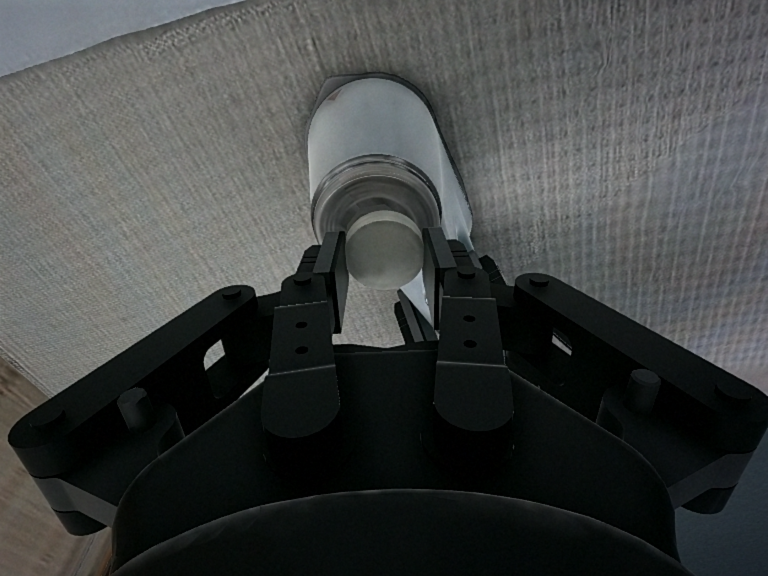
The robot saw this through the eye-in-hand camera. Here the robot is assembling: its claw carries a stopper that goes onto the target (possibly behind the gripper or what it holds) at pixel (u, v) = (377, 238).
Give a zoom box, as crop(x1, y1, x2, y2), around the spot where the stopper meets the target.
crop(300, 170, 440, 310)
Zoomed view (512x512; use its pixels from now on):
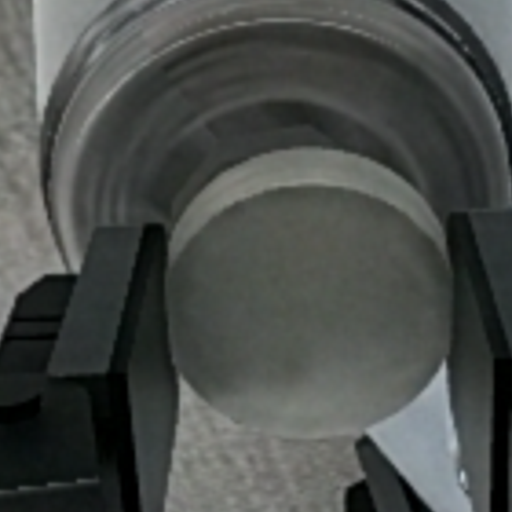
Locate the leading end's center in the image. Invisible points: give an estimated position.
[308, 280]
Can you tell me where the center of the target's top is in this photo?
[282, 249]
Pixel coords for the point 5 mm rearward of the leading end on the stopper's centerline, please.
[309, 303]
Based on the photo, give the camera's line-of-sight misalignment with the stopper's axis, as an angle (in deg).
29°
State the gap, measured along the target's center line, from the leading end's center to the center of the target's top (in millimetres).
7.2 mm
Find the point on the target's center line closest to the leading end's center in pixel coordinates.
[282, 284]
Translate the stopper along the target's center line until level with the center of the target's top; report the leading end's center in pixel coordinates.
[306, 245]
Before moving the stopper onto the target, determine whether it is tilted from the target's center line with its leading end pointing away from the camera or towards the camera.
Away
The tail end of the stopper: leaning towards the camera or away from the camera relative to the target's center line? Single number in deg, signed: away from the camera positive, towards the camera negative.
-3
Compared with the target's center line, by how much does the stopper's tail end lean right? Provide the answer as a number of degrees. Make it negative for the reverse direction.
0
